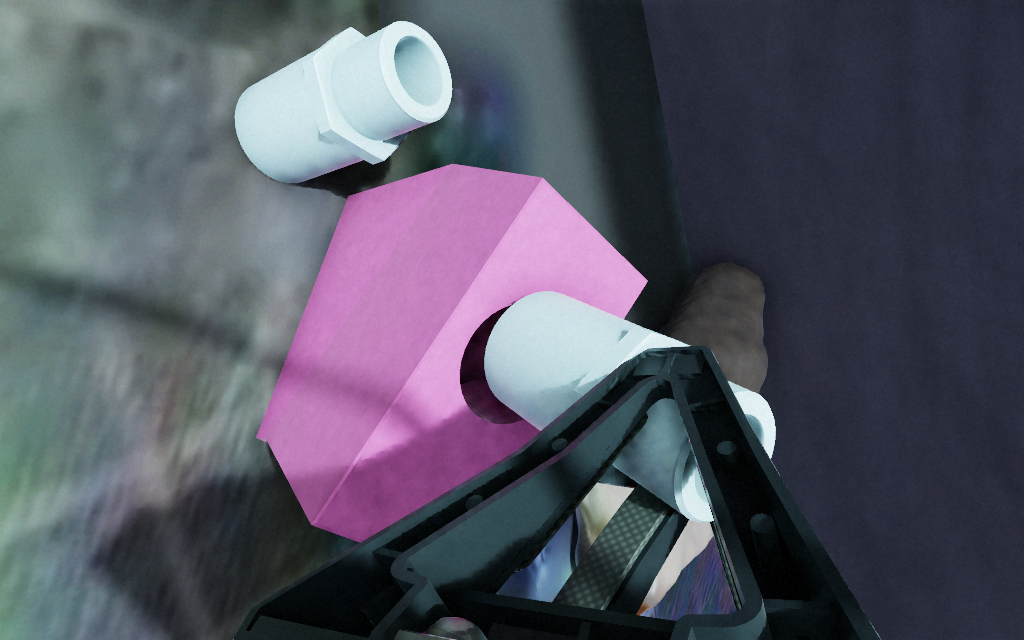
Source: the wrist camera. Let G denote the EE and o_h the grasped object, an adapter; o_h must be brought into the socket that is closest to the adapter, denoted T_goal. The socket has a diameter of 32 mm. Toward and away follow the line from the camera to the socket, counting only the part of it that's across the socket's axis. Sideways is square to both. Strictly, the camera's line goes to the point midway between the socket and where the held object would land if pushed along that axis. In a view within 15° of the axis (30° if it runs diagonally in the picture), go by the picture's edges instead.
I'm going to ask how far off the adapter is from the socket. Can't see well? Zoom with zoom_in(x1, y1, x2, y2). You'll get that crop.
zoom_in(420, 180, 820, 580)
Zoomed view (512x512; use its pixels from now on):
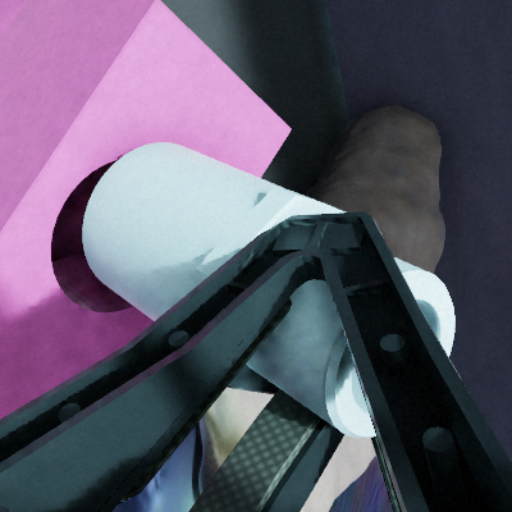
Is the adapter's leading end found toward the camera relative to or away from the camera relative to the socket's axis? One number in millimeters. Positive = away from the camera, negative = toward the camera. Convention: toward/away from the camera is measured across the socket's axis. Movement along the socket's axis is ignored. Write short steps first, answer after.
Leading end at [150, 218], socket at [123, 236]
Gap along the axis ≈ 2.4 mm
Pushed straight in, it lands at [143, 215]
Its miss has a component of 7.0 px away from the camera
Scale that way ≈ 3.97 px/mm
Offset = 7.0 / 3.97 = 1.8 mm
So: 1.8
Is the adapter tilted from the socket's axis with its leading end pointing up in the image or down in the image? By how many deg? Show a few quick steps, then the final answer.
Leading end at [150, 218]
30 mm back along its center line: [250, 275]
If it were straight, that would be at [250, 273]
The difference has a component of 1.7 px down in the image
At about 5.99 px/mm, that's 1.7 / 5.99 = 0.3 mm
Its tail end leans asin(0.3 / 30) = 1° that way, so its leading end points up in the image
So: Up, 1 degree
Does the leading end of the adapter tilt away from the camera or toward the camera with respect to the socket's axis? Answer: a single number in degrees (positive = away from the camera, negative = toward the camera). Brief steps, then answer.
If it were straight, the adapter would be seen about 39° from end-on
It's seen about 40° from end-on
Its tail end leans 40 - 39 = 1° away from the camera, so its leading end points toward the camera
So: -1
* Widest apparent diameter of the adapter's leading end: 159 px
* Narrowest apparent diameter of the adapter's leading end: 123 px
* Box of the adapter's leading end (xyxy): [81, 141, 213, 292]
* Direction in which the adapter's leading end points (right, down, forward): [-0.52, -0.28, 0.81]
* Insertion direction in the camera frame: [-0.52, -0.27, 0.81]
